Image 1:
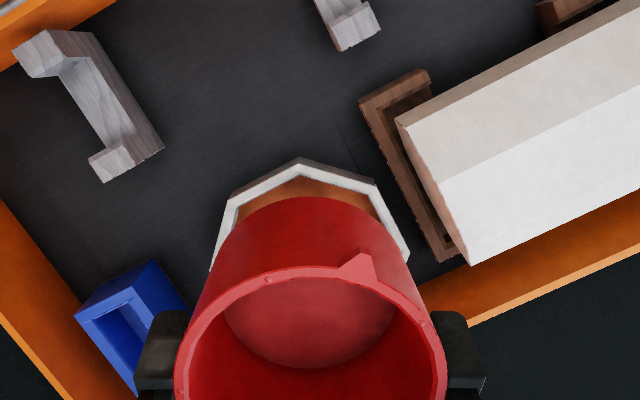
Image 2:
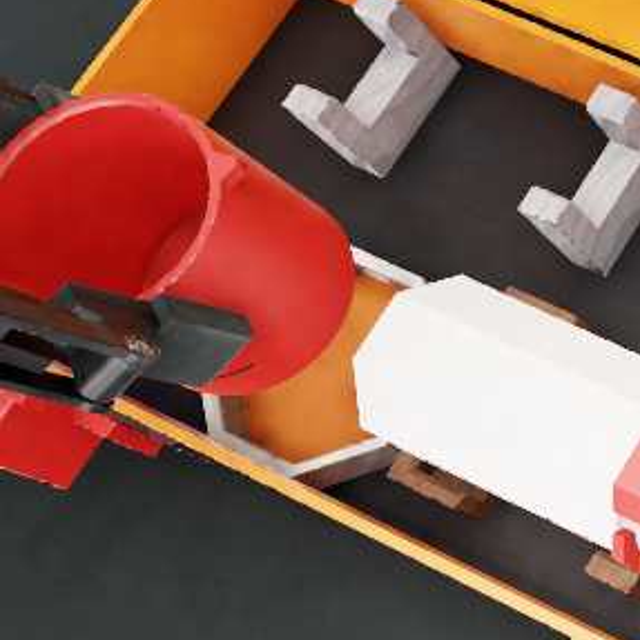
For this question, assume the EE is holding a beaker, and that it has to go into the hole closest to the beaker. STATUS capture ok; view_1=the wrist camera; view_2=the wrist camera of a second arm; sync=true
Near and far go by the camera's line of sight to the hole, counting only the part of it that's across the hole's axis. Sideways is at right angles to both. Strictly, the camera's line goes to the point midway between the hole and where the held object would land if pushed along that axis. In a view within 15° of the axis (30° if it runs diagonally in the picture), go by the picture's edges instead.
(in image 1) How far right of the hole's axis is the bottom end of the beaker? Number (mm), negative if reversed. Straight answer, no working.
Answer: 0
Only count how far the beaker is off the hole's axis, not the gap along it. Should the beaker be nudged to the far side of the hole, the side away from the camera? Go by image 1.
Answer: Yes
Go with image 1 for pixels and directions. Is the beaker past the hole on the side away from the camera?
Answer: No
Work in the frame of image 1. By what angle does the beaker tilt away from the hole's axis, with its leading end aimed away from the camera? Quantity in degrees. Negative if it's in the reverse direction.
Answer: -1.0
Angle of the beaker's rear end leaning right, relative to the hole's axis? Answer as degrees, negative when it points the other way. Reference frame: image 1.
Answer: 1.5
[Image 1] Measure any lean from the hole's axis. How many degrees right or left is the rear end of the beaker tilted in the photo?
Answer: 1.5° right.
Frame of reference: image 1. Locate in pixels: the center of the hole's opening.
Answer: (309, 262)
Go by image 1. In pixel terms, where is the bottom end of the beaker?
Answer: (309, 288)
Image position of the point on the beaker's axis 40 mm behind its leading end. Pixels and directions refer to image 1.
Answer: (311, 383)
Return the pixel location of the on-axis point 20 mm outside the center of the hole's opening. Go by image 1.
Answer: (308, 289)
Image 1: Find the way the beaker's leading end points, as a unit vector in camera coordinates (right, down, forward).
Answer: [-0.03, -0.32, 0.95]
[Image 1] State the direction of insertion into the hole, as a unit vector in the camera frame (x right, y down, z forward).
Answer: [0.00, -0.30, 0.95]
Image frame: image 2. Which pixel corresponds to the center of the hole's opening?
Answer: (315, 357)
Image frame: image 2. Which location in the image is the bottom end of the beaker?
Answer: (248, 292)
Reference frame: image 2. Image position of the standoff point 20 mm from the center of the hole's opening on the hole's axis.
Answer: (259, 324)
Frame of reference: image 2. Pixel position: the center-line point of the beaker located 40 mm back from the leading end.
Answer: (102, 209)
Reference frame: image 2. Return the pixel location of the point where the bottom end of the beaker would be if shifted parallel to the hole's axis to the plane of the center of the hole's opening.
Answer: (336, 346)
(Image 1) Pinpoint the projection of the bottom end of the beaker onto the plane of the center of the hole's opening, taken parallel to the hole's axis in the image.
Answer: (311, 246)
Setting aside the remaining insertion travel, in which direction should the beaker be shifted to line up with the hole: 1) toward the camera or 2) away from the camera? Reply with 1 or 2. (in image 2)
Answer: 2
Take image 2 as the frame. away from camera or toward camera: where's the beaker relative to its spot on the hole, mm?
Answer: toward camera, 3 mm
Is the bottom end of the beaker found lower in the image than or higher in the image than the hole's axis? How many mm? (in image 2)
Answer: Higher, 5 mm
